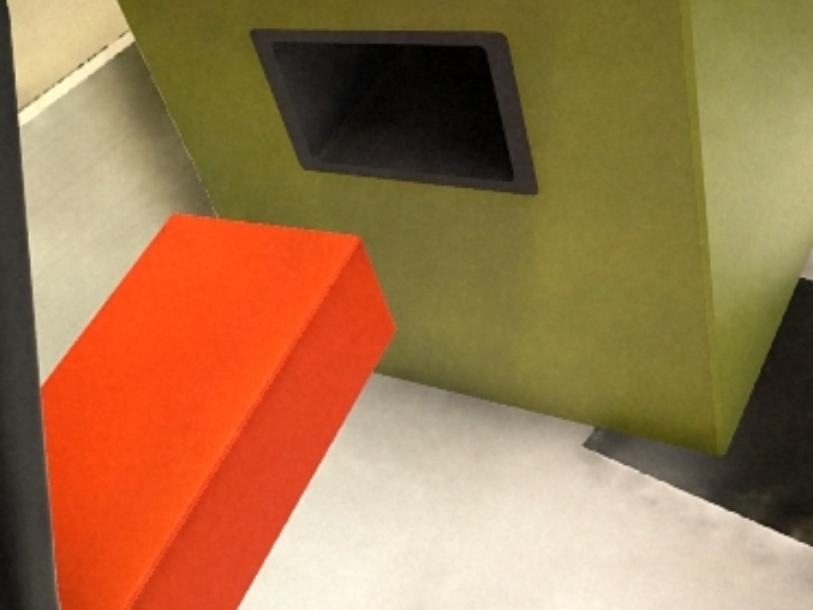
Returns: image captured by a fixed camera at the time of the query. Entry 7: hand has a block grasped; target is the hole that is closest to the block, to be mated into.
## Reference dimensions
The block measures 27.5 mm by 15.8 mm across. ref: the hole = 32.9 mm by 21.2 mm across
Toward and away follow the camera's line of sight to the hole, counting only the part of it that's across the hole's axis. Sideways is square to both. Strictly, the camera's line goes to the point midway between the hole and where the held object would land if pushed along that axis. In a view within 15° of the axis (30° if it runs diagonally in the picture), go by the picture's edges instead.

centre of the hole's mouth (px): (389, 110)
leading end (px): (283, 268)
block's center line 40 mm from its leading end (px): (102, 541)
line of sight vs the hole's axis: 48°
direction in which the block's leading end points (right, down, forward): [0.49, -0.73, 0.47]
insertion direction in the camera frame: [0.54, -0.70, 0.48]

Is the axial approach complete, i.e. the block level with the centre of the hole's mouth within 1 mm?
no
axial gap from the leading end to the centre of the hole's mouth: 30.8 mm
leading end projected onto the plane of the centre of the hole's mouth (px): (400, 115)
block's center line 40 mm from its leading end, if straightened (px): (83, 528)

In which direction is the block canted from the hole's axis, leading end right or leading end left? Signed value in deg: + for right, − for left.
-3

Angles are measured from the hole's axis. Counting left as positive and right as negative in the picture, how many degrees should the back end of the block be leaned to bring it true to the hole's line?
3°
